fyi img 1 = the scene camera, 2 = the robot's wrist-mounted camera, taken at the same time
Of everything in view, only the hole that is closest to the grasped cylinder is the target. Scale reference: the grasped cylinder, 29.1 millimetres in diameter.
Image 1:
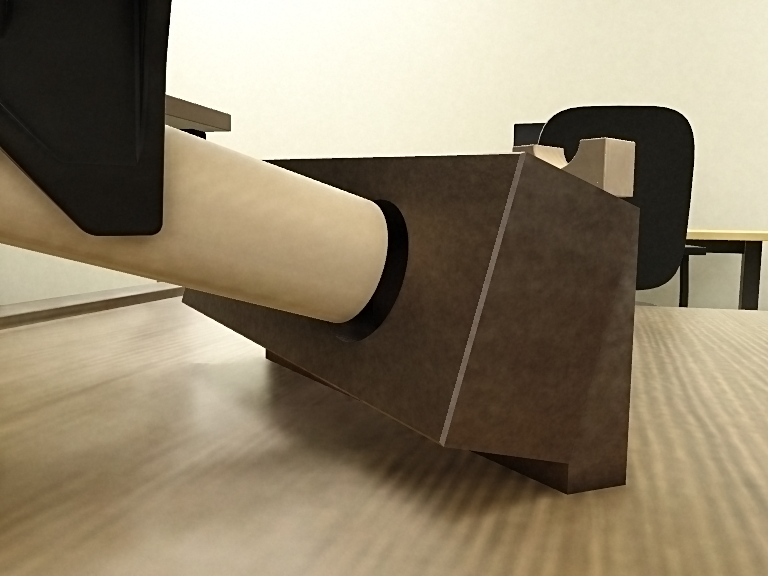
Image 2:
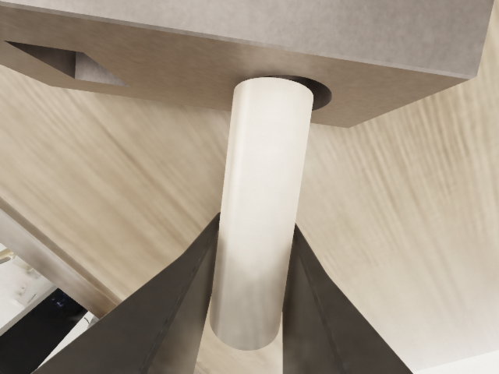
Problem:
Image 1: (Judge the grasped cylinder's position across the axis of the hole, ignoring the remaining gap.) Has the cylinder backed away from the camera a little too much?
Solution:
Yes
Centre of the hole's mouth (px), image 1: [362, 270]
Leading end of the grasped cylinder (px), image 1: [349, 261]
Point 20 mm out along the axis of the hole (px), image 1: [283, 246]
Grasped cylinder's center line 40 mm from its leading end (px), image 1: [182, 210]
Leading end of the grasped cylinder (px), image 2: [272, 97]
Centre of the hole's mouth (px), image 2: [285, 98]
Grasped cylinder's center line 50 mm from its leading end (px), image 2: [256, 226]
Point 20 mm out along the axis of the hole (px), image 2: [277, 150]
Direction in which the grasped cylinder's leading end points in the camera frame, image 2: [0.12, -0.99, -0.09]
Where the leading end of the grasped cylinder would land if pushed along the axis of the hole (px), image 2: [273, 94]
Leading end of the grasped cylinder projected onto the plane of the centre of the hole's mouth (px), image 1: [352, 262]
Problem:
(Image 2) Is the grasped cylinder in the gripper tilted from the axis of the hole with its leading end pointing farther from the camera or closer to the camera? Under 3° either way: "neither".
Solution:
neither
